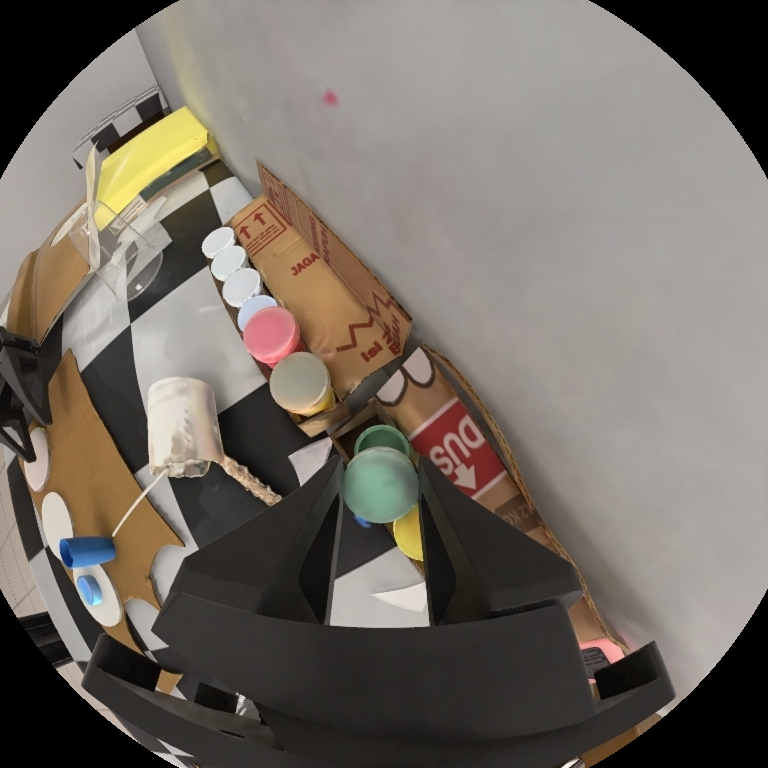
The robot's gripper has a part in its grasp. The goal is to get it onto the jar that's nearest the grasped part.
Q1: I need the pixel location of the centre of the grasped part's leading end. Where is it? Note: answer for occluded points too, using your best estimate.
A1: (380, 482)

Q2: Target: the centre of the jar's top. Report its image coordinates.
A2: (381, 451)

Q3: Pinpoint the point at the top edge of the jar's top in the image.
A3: (381, 424)

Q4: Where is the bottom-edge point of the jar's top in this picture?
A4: (381, 479)

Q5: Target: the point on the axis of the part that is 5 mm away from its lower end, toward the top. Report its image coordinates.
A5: (380, 485)

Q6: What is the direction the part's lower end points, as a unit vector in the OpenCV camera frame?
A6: [0.00, 0.04, 1.00]

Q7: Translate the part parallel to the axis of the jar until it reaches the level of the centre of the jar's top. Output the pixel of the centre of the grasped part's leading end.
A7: (380, 481)

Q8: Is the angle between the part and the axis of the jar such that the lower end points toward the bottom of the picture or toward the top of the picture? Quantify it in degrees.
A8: Up, 14.4°

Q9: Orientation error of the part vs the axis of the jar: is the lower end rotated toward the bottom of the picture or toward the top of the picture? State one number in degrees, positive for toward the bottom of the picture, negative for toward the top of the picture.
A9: -14.4

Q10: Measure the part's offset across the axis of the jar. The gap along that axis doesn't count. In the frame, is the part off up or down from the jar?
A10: down

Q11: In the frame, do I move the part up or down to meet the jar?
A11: up
